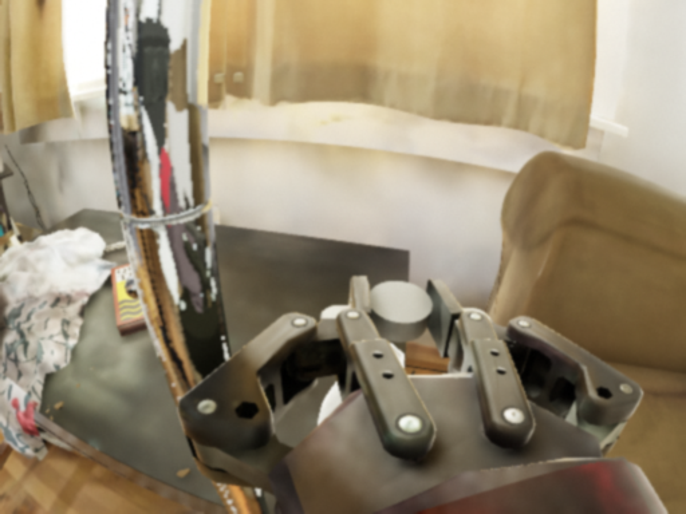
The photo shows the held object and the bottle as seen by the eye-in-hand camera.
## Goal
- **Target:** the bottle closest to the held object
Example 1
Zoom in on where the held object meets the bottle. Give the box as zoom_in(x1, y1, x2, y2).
zoom_in(320, 270, 460, 410)
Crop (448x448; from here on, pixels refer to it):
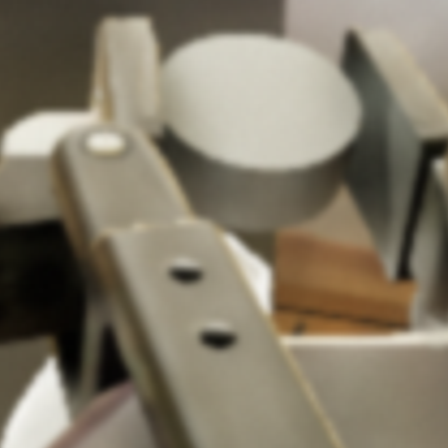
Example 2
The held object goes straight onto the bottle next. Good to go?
No. Tilt the held object's top 4° away from the camera, pivoting on its leading end. Move the held object 4.1 mm left and 6.4 mm towards the camera. Then guide it straight on.
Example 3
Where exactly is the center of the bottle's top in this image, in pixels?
x=195, y=280
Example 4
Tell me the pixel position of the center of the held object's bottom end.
x=246, y=158
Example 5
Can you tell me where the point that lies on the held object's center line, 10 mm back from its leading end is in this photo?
x=256, y=107
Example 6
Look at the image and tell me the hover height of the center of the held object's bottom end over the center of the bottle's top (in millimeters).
20.3 mm
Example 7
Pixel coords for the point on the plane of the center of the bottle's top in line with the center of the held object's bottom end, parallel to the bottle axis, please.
x=226, y=257
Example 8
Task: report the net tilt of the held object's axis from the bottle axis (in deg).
4°
